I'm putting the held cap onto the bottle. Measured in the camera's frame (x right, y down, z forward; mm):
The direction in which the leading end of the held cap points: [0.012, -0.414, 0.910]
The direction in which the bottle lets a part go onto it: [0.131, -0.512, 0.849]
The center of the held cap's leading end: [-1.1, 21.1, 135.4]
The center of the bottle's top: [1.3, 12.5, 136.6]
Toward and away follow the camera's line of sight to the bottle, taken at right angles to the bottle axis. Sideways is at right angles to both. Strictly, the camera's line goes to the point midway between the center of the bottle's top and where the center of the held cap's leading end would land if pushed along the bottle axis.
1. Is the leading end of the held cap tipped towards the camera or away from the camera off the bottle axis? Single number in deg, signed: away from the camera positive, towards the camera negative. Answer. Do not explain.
8

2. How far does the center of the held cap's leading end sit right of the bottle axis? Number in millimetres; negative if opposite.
-0.5

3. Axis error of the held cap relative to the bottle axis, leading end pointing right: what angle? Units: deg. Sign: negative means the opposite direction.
-6

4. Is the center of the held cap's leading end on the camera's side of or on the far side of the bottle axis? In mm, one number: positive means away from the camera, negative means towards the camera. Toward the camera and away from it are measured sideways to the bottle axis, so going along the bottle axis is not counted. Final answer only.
6.9
